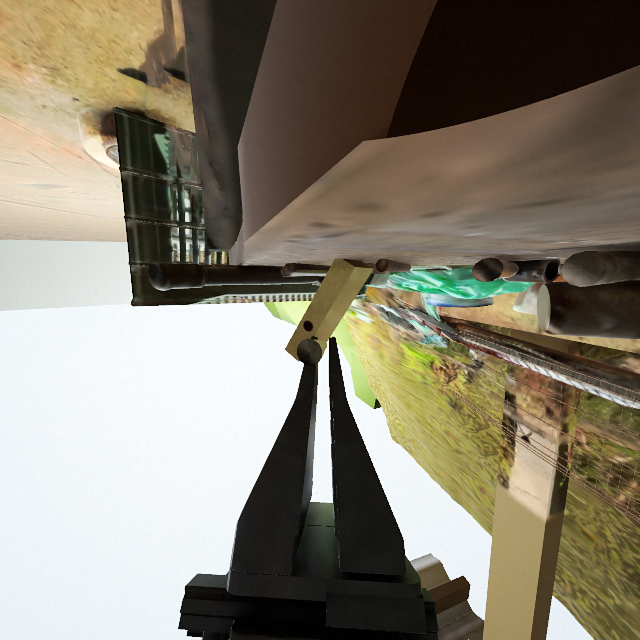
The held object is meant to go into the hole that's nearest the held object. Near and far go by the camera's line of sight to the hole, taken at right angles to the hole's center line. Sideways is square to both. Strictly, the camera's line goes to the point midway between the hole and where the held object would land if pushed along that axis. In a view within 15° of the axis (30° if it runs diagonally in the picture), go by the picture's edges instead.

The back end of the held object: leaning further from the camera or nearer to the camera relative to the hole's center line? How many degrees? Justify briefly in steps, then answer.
If it were straight, the held object would be seen about 30° from end-on
It's seen about 2° from end-on
Its back end leans 30 - 2 = 28° nearer to the camera, so its leading end points further from the camera
So: 28° nearer

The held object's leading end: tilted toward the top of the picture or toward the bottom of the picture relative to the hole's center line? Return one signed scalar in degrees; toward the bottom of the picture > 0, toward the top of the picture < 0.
3

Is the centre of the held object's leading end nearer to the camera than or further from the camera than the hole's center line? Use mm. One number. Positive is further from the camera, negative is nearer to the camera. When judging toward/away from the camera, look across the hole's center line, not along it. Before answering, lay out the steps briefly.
Leading end at [322, 345], hole at [308, 325]
Gap along the axis ≈ 11.2 mm
Pushed straight in, it lands at [330, 340]
Its miss has a component of 14.2 px nearer to the camera
Scale that way ≈ 1.4 px/mm
Offset = 14.2 / 1.4 = 10.1 mm
So: -10.1
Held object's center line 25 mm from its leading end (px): [320, 346]
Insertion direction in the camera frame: [0.44, -0.16, 0.88]
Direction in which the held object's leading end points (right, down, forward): [0.04, 0.09, 1.00]
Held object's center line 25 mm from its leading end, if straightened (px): [299, 358]
